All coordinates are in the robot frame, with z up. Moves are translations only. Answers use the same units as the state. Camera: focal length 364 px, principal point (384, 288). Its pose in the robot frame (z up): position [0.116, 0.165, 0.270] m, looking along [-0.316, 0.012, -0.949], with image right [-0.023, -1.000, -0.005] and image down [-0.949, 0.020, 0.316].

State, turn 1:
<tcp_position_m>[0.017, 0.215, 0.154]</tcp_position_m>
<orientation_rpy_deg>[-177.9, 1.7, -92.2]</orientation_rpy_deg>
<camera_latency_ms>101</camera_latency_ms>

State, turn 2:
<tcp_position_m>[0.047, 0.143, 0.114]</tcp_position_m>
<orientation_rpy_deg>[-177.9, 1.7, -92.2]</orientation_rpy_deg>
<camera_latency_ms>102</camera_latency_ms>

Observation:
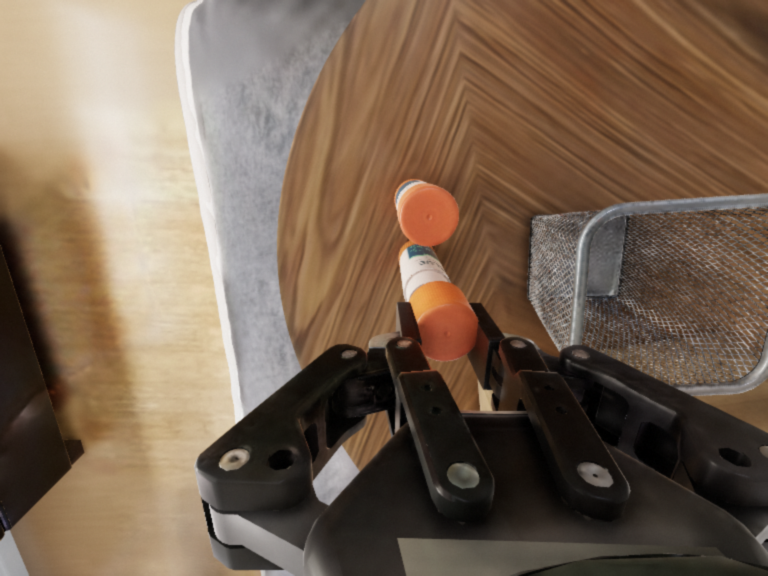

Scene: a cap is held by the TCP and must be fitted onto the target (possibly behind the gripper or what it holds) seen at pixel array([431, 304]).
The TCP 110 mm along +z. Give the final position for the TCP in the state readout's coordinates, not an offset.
[0.047, 0.143, 0.224]
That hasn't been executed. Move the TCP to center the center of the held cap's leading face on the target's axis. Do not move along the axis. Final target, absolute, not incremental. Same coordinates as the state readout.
[0.044, 0.144, 0.114]
